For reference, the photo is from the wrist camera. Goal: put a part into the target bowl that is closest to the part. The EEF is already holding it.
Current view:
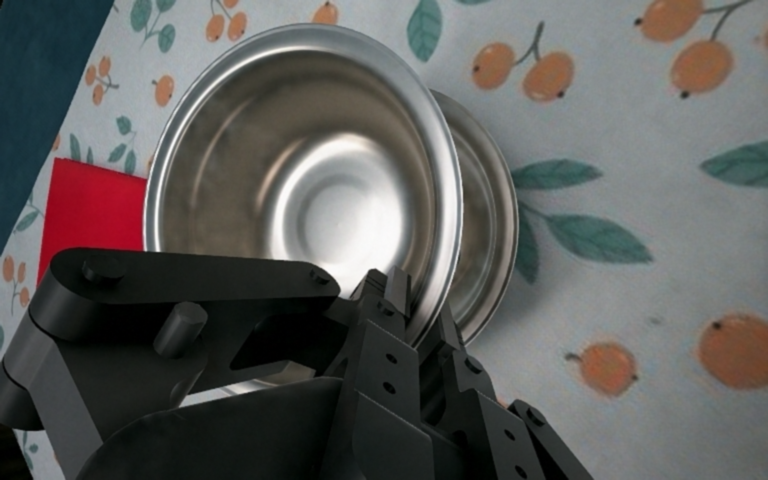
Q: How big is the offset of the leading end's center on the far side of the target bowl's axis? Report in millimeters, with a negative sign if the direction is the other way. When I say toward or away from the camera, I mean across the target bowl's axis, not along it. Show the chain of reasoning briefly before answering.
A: Leading end at (340, 224), target bowl at (371, 229)
Gap along the axis ≈ 16.1 mm
Pushed straight in, it lands at (360, 226)
Its miss has a component of 11.5 px to the far side
Scale that way ≈ 1.82 px/mm
Offset = 11.5 / 1.82 = 6.3 mm
=> 6.3

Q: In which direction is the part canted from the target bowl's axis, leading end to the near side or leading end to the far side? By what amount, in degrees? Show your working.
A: If it were straight, the part would be seen about 36° from end-on
It's seen about 31° from end-on
Its tail end leans 36 - 31 = 5° to the near side, so its leading end points to the far side
=> Far side, 5°

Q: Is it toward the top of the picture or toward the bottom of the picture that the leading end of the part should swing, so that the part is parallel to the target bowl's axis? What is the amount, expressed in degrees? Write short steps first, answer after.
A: Leading end at (340, 224)
30 mm back along its center line: (299, 218)
If it were straight, that would be at (292, 219)
The difference has a component of 1.1 px toward the top of the picture
At about 2.67 px/mm, that's 1.1 / 2.67 = 0.4 mm
Its tail end leans asin(0.4 / 30) = 1° that way, so its leading end points toward the bottom of the picture
=> Up, 1°
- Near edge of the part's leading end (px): (416, 232)
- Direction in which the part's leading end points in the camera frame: [0.42, 0.04, 0.91]
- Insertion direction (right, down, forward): [0.51, 0.03, 0.86]
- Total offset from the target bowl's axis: 6.3 mm
